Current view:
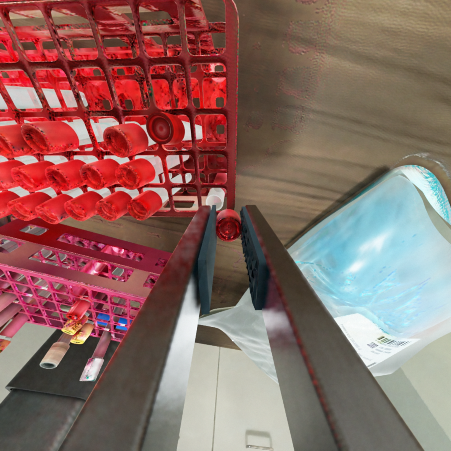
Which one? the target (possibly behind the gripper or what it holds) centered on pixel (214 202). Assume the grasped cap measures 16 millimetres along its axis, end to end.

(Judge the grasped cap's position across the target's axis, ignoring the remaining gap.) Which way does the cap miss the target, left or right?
right

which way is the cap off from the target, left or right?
right

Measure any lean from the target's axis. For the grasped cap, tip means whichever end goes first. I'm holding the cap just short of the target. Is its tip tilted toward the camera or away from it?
Away from the camera.

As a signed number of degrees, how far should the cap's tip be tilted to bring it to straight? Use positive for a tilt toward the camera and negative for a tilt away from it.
+11°

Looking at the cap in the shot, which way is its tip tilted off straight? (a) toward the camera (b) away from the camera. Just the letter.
b

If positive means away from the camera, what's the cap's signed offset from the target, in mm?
+6 mm
